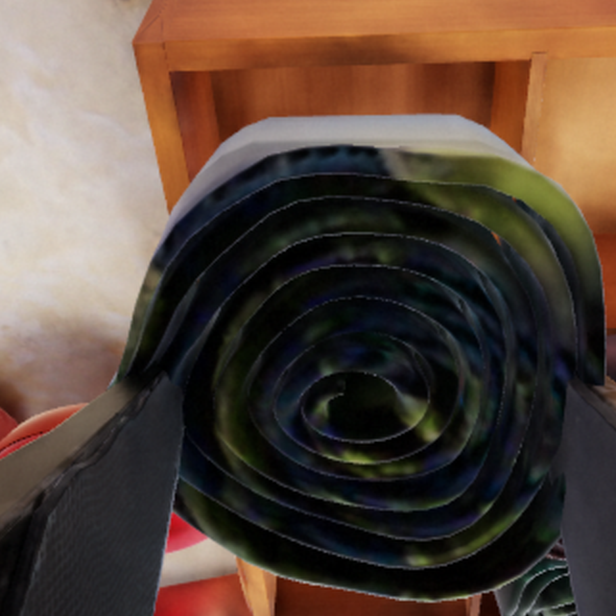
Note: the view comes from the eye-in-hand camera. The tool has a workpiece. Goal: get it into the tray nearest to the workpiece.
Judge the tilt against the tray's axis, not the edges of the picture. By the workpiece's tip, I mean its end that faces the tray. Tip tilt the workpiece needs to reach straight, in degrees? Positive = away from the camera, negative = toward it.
-20°

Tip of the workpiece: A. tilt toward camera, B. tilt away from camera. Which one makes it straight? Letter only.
A

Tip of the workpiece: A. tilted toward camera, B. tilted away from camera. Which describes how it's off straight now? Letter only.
B

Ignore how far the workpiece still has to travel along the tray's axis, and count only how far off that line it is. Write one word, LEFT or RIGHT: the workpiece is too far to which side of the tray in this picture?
RIGHT

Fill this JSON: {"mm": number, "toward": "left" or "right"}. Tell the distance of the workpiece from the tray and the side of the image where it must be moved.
{"mm": 2.0, "toward": "left"}

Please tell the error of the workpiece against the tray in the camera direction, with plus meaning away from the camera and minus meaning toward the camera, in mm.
+3.9 mm
